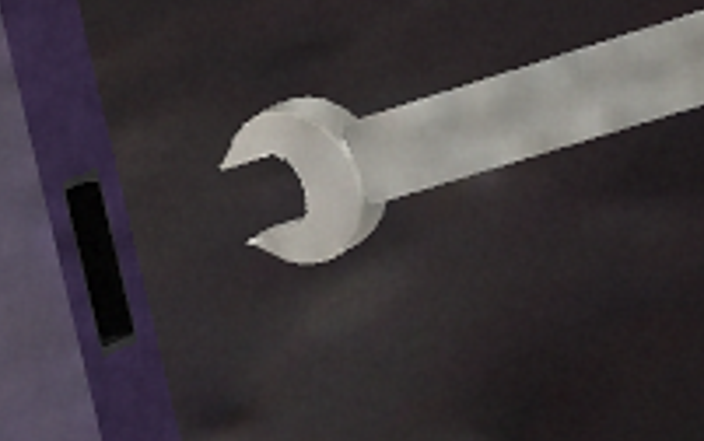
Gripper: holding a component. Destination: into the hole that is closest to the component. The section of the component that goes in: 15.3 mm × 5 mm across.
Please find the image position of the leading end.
(244, 199)
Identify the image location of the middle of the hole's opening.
(99, 262)
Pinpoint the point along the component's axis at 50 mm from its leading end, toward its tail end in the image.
(671, 67)
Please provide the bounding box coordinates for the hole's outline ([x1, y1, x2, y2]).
[64, 177, 134, 348]
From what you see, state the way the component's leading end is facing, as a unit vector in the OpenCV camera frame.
[-0.73, 0.25, 0.64]
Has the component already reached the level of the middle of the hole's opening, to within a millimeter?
No
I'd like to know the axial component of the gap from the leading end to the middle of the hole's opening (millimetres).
18 mm
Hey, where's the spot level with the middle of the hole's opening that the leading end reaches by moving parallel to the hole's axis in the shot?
(93, 221)
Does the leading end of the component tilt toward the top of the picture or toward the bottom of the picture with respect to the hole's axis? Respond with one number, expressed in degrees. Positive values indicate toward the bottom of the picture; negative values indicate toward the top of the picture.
+7
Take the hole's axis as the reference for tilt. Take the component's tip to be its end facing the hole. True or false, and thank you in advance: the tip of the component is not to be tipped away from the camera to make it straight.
True
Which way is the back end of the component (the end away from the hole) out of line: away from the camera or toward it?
Toward it
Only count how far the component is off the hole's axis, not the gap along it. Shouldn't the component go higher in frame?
No
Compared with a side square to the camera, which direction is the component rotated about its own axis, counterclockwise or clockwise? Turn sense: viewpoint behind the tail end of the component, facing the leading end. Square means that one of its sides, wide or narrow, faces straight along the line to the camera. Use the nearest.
Counterclockwise
